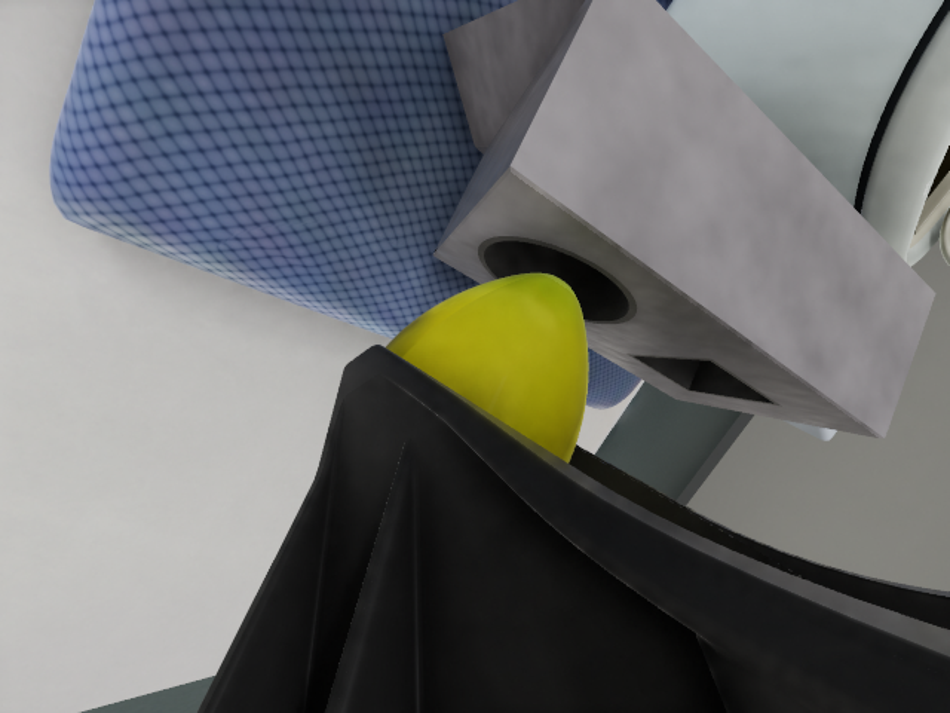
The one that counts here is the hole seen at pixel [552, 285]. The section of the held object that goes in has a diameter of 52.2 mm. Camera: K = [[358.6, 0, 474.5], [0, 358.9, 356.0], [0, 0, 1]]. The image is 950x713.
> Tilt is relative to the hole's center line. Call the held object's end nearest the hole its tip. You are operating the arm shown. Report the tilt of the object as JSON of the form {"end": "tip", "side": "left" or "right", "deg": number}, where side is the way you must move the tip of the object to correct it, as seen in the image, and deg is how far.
{"end": "tip", "side": "left", "deg": 10}
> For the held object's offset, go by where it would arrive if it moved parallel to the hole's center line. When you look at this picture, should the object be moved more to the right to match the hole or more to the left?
left
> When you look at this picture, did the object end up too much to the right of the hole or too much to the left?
right
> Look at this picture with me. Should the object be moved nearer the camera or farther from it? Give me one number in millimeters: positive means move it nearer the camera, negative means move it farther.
-33.1 mm
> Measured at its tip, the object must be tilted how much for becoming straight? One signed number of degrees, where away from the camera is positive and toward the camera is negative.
+8°
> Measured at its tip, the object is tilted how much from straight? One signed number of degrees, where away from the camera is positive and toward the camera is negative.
-8°
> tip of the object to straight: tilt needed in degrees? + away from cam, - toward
+8°
